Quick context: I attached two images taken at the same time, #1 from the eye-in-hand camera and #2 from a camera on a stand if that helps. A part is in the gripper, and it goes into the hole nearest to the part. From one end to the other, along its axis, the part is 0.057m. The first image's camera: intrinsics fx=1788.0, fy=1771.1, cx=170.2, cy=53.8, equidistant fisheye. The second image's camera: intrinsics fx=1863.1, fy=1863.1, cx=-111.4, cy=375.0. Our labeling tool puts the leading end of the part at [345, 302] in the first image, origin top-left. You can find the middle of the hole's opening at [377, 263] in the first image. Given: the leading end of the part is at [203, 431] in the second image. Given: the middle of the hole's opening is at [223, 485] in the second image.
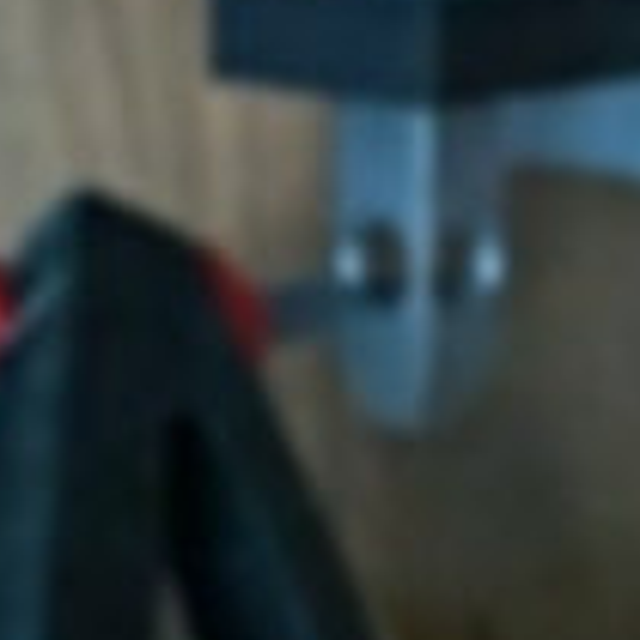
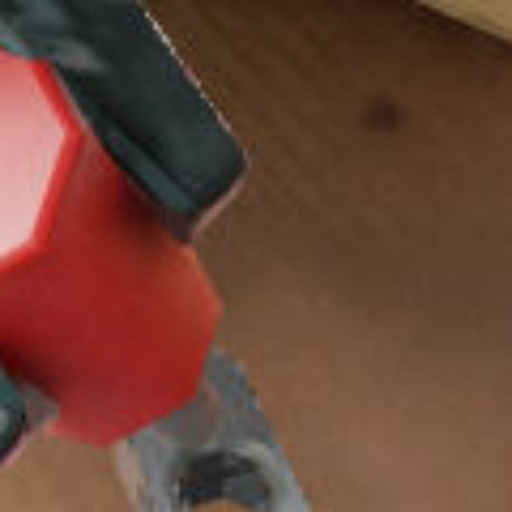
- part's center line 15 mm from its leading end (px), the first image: [261, 320]
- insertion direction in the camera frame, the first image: [0.78, -0.08, 0.62]
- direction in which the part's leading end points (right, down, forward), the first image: [0.53, 0.02, 0.85]
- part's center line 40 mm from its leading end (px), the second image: [36, 266]
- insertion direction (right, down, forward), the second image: [0.13, 0.50, 0.86]
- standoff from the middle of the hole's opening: 4.7 mm
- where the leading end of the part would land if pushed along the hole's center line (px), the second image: [202, 459]
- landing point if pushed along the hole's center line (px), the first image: [382, 293]

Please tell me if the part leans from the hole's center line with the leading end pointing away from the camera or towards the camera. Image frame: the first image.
away

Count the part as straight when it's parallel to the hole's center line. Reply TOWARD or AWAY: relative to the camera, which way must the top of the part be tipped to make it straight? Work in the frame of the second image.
AWAY

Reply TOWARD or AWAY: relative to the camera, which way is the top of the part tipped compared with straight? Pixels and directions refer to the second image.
TOWARD

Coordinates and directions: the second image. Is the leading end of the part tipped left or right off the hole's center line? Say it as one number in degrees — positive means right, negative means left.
14

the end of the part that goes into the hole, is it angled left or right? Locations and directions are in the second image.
right
